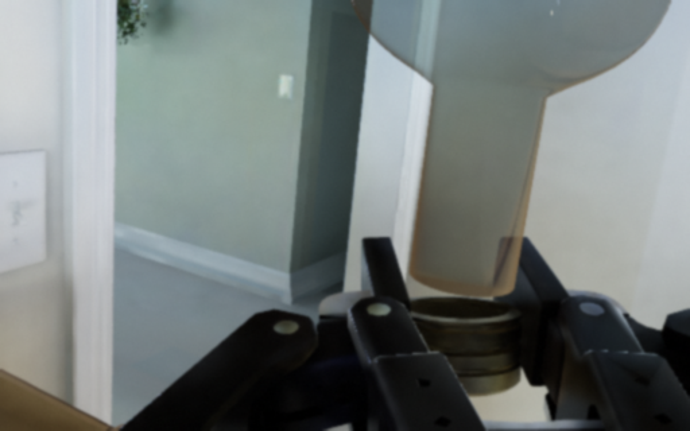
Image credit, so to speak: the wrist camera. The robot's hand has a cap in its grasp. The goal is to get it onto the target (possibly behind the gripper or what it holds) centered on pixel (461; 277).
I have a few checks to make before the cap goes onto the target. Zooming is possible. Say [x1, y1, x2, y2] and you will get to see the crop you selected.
[370, 241, 560, 431]
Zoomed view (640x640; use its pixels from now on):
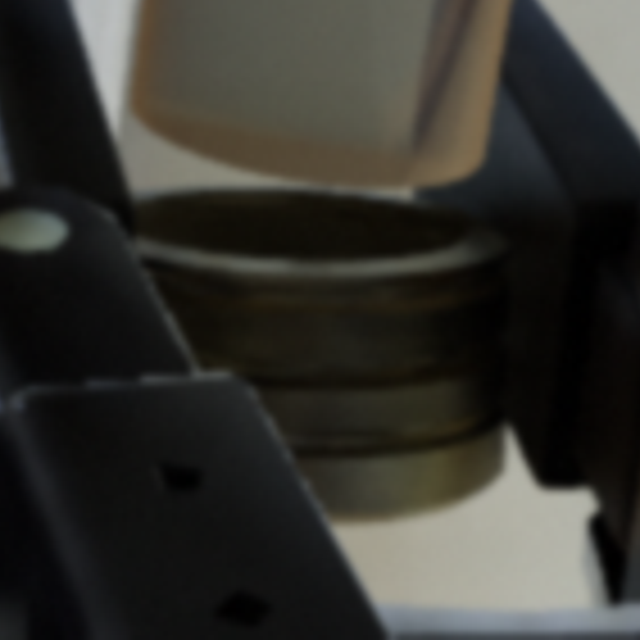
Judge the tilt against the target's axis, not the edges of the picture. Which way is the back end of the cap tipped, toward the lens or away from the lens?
Toward the lens
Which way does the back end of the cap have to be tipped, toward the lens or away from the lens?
Away from the lens
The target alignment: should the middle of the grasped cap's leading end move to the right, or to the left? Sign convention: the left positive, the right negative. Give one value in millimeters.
0
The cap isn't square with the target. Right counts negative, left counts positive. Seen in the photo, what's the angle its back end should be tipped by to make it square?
7°
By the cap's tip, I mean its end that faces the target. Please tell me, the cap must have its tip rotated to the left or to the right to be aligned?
To the right.
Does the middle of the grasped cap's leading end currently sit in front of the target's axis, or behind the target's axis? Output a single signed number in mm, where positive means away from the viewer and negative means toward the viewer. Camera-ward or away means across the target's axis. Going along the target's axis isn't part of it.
-1
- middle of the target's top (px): (304, 123)
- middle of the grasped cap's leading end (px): (288, 222)
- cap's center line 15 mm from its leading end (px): (283, 429)
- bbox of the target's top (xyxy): [129, 66, 484, 189]
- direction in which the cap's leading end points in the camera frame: [0.01, -1.00, -0.07]
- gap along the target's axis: 7 mm
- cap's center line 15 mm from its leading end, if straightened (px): (259, 414)
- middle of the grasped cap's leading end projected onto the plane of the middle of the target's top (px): (302, 126)
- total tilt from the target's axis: 11°
